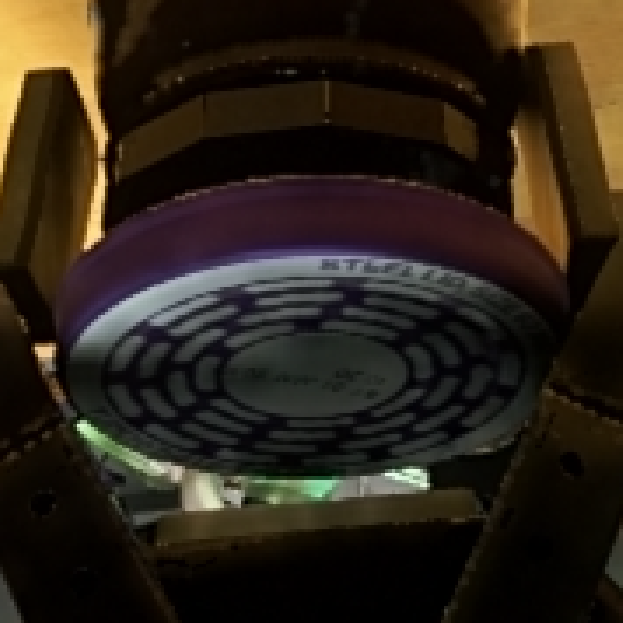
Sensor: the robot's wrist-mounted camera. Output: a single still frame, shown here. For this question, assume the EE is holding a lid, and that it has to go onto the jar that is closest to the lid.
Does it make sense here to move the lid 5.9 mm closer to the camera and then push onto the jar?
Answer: No. That move goes the wrong way. Tilt the lid's rear end 8° farther from the camera, pivoting on its leading end. Shift the lid 5.9 mm farther from the camera. Then guide it straight on.
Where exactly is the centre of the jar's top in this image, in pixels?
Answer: (310, 234)
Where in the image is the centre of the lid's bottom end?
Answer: (313, 324)
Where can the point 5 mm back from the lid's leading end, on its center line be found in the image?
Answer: (314, 358)
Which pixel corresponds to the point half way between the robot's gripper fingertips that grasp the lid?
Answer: (306, 61)
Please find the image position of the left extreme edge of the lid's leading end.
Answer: (59, 332)
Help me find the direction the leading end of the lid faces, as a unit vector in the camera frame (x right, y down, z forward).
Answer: [-0.04, -0.77, 0.64]
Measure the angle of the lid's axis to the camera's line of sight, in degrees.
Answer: 61°
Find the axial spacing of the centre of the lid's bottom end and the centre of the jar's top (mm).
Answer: 16.0 mm
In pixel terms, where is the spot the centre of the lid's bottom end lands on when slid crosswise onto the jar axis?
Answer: (312, 340)
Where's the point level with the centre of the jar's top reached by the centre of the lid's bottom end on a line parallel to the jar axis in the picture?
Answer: (312, 216)
